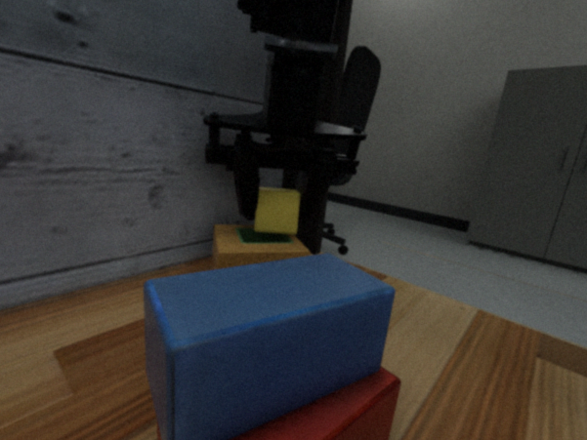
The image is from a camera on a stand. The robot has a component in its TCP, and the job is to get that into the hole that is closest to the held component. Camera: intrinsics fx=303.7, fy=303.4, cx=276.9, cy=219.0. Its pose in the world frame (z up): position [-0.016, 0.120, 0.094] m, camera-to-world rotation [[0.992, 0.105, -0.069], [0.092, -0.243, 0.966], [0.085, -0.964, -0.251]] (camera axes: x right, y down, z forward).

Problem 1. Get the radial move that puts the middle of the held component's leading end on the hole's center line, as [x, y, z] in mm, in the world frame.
[-7.1, -12.0, 0.0]
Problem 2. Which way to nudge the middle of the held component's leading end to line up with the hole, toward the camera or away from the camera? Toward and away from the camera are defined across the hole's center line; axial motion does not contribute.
toward
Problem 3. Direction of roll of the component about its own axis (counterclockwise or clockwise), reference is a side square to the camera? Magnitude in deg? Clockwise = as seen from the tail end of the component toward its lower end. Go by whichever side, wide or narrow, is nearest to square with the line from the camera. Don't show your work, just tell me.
2 degrees counterclockwise
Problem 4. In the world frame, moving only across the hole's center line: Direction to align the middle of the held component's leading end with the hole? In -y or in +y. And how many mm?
12.0 mm -y
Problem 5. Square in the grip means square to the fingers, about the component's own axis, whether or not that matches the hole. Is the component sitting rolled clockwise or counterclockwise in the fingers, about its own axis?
clockwise
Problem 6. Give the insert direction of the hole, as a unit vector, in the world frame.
[0.00, 0.00, -1.00]
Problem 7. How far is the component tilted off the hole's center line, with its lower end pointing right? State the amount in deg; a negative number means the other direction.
0
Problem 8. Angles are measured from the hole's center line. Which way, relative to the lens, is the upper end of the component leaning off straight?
Away from the lens
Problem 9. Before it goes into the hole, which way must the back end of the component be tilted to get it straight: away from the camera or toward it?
The back end must be tilted 5° toward the camera.
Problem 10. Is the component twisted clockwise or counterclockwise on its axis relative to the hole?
clockwise
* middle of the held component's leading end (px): (275, 229)
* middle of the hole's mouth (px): (263, 235)
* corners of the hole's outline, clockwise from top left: (237, 228), (279, 228), (291, 242), (243, 242)
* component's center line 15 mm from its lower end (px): (276, 209)
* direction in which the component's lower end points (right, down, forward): [-0.08, 0.98, 0.17]
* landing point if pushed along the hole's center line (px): (274, 231)
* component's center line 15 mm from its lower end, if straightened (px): (276, 209)
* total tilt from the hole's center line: 5 degrees
